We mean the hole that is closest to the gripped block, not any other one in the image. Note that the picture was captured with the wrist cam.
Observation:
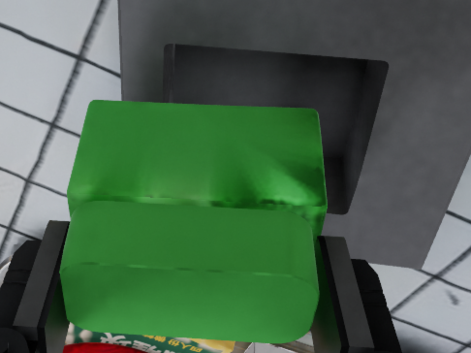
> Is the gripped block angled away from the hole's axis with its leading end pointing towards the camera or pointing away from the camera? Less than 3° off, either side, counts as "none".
none

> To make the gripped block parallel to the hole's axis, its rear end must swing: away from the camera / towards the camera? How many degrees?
towards, 1°

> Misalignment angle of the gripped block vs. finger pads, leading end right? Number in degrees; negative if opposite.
1

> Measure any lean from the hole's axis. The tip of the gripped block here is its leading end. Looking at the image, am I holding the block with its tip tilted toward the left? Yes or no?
Yes

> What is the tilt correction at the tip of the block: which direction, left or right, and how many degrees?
Right, 4°
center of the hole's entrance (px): [263, 135]
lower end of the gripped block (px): [199, 179]
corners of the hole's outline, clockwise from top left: [162, 40], [392, 62], [348, 215], [160, 194]
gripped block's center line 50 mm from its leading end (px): [192, 323]
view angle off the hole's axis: 41°
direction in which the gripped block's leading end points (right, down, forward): [0.07, -0.66, 0.75]
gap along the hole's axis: 23 mm
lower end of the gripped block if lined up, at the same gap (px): [260, 185]
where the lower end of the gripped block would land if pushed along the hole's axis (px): [206, 130]
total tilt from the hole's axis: 4°
